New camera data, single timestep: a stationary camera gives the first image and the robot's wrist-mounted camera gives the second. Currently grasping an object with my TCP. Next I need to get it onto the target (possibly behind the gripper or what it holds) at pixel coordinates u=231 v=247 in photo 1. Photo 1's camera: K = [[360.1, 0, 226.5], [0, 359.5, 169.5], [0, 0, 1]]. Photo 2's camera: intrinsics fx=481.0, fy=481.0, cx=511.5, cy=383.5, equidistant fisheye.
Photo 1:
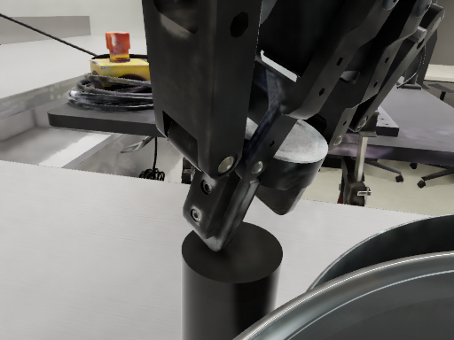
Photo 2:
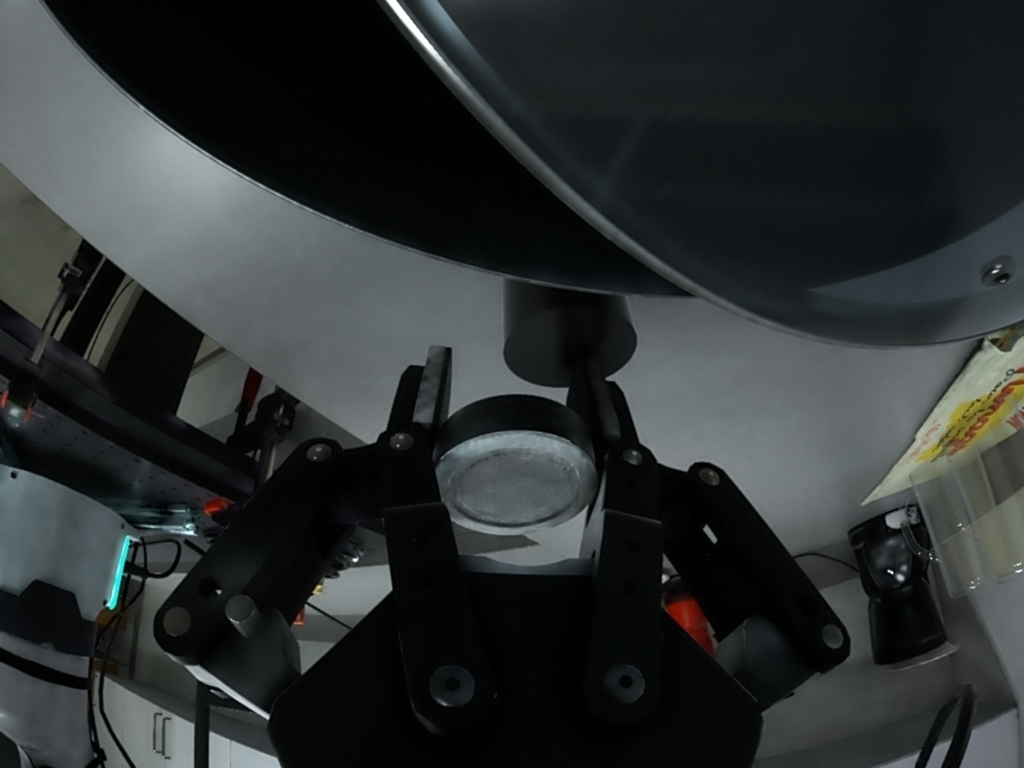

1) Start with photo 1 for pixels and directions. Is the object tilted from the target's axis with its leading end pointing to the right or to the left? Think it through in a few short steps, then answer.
Leading end at [266, 157]
10 mm back along its center line: [275, 136]
If it were straight, that would be at [269, 133]
The difference has a component of 6.0 px to the right
At about 2.61 px/mm, that's 6.0 / 2.61 = 2.3 mm
Its tail end leans asin(2.3 / 10) = 13° that way, so its leading end points to the left
Answer: Left
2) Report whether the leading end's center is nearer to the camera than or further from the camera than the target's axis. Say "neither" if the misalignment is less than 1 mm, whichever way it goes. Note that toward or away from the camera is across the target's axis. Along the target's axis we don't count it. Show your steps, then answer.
Photo 1: leading end at [266, 157], target at [231, 247]
Photo 2: leading end at [512, 452], target at [571, 351]
Let g be the gap along the axis, d the offset away from photo 1's camera, and s the offset to the right in photo 1
s ≈ 10.9 mm
In photo 1 it looks 35.9 mm out along the axis: 0.81 g + 0.59 d - 0.03 s = 35.9
In photo 2 it looks -18.4 mm across the axis (right is positive): -0.94 d - 0.34 s = -18.4
Solving: g = 33.3 mm, d = 15.6 mm
Answer: Further
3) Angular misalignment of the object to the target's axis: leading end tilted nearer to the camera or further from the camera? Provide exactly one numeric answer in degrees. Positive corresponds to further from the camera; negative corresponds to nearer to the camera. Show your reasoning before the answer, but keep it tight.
Leading end at [266, 157]
10 mm back along its center line: [275, 136]
If it were straight, that would be at [269, 133]
The difference has a component of 1.1 px nearer to the camera
At about 0.82 px/mm, that's 1.1 / 0.82 = 1.3 mm
Its tail end leans asin(1.3 / 10) = 7° that way, so its leading end points further from the camera
Answer: 7
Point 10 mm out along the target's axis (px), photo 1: [233, 226]
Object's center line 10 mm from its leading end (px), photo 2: [514, 482]
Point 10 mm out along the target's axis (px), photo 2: [574, 378]
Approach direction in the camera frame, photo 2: [-0.04, -0.83, 0.56]
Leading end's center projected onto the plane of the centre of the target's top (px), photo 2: [508, 350]
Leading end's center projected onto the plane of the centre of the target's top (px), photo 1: [259, 228]
